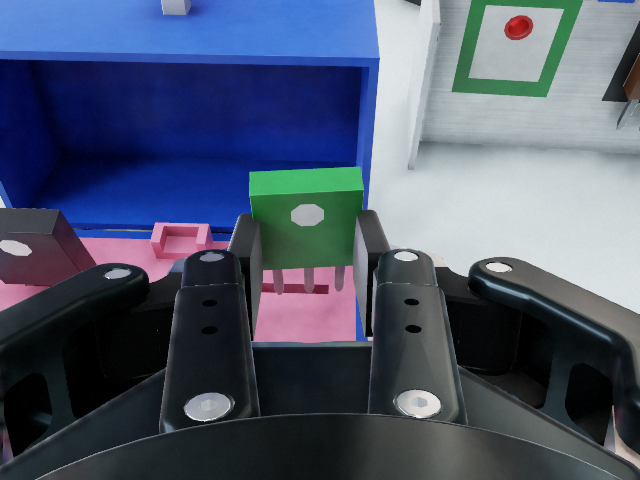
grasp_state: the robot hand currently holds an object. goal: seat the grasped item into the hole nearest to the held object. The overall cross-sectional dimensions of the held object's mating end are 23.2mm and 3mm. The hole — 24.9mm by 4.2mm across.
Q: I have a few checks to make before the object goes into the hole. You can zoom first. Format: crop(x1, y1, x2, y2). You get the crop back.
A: crop(180, 130, 420, 370)
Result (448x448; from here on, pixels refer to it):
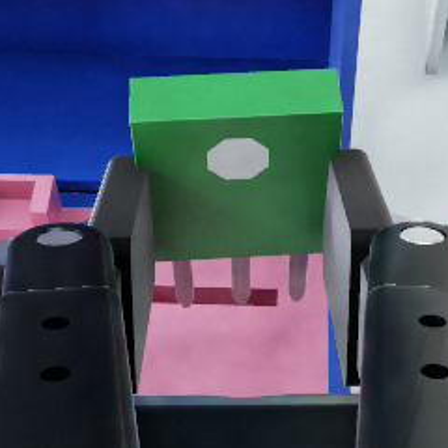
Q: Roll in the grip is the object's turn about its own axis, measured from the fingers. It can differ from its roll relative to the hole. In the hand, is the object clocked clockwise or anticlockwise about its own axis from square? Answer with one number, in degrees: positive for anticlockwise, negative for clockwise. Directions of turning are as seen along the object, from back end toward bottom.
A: 3
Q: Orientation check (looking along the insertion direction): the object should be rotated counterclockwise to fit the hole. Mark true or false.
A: False
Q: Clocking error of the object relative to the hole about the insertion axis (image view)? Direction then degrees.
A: CCW 6 deg
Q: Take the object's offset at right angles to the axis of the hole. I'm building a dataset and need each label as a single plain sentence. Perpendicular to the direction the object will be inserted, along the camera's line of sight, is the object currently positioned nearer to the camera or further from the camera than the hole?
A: It is positioned nearer to the camera.
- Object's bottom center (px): (241, 302)
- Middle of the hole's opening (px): (212, 296)
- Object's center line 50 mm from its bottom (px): (235, 113)
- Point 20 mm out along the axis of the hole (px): (209, 233)
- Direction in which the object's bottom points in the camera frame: [0.00, 0.62, 0.78]
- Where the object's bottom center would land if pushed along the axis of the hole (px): (242, 325)
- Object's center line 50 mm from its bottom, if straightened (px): (237, 114)
